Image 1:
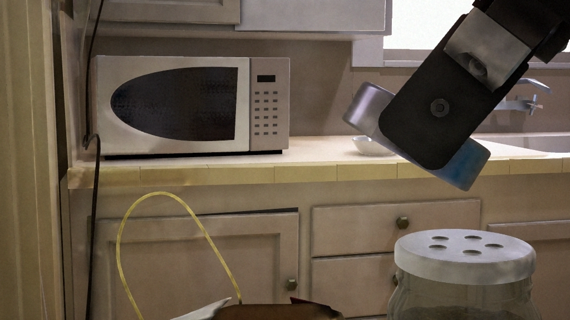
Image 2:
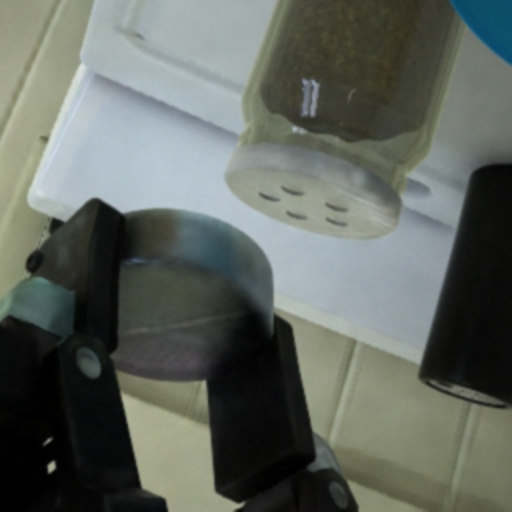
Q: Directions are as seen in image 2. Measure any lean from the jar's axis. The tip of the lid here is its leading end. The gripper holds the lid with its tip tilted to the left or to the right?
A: The tip is tilted to the left.
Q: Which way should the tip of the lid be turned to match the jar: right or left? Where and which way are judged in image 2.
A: Right
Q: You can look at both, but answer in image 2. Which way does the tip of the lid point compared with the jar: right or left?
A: Left
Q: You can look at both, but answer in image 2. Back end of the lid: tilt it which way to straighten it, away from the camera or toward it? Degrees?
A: Away from the camera, 28°
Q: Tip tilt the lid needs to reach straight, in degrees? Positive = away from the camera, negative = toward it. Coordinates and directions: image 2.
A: -28°
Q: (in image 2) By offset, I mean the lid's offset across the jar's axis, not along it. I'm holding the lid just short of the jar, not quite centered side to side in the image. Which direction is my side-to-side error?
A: Leftward.
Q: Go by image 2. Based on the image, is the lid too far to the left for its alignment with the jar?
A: Yes
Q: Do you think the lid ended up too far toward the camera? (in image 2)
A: No
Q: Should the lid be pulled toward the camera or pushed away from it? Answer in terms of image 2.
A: pulled
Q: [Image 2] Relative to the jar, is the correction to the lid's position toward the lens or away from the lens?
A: Toward the lens
